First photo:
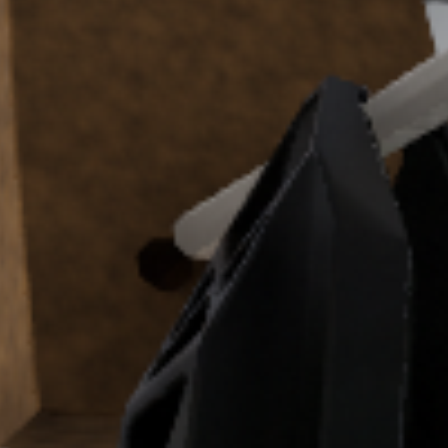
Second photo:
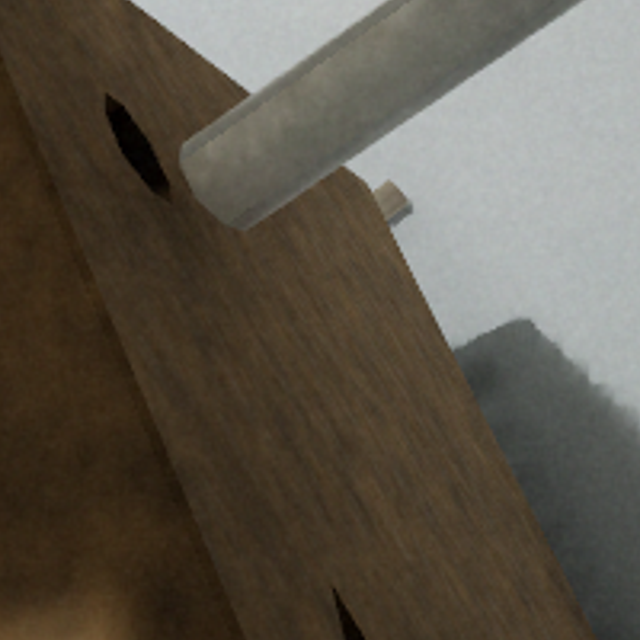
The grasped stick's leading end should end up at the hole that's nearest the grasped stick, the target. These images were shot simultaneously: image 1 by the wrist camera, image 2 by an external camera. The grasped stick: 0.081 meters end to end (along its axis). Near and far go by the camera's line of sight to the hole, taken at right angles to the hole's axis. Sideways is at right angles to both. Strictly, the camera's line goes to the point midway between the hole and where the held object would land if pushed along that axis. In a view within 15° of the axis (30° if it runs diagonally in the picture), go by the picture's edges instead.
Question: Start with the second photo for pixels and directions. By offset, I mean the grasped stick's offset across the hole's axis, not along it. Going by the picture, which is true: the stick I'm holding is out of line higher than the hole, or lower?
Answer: lower

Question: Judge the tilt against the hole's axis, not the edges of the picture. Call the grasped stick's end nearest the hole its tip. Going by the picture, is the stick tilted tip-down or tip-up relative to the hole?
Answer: tip-down

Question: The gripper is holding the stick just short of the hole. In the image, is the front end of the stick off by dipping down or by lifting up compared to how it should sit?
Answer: down

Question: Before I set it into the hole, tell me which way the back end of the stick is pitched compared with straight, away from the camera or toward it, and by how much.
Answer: Toward the camera by 8.8°

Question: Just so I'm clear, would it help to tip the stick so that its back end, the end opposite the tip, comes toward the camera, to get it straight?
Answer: No

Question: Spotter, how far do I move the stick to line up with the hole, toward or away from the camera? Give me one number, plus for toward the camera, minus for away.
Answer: +1.3 mm
